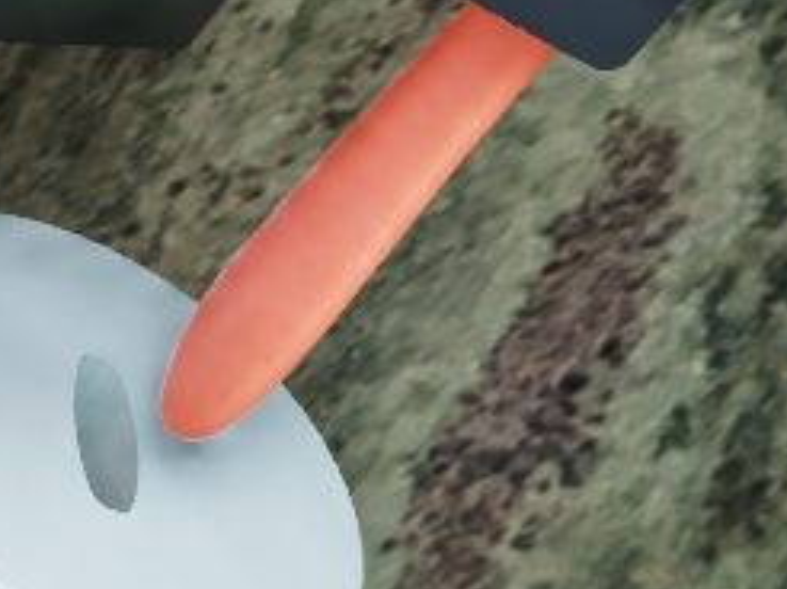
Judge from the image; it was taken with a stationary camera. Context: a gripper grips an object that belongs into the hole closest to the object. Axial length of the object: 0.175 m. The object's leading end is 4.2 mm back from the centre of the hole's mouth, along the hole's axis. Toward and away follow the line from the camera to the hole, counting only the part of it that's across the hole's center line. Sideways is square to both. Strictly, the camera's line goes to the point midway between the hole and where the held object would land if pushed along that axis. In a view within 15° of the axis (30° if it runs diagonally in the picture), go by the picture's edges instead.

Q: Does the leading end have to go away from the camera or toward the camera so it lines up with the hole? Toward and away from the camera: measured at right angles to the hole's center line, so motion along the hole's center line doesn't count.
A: Toward

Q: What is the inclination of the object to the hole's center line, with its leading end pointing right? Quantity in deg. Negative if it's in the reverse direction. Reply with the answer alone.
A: -3

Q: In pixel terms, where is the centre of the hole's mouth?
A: [106, 432]

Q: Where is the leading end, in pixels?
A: [165, 417]

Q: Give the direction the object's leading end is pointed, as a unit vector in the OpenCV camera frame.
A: [-0.52, 0.62, 0.59]

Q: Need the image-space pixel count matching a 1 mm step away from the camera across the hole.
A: 5.5

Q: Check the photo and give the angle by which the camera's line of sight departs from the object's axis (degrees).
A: 58°

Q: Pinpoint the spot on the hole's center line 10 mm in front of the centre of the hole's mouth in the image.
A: [157, 366]

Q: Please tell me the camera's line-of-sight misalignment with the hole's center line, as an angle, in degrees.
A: 56°

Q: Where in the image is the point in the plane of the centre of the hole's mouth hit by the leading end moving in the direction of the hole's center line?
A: [143, 444]

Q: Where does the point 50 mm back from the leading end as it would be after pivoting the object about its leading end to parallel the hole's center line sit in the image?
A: [449, 63]

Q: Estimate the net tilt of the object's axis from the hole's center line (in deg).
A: 3°
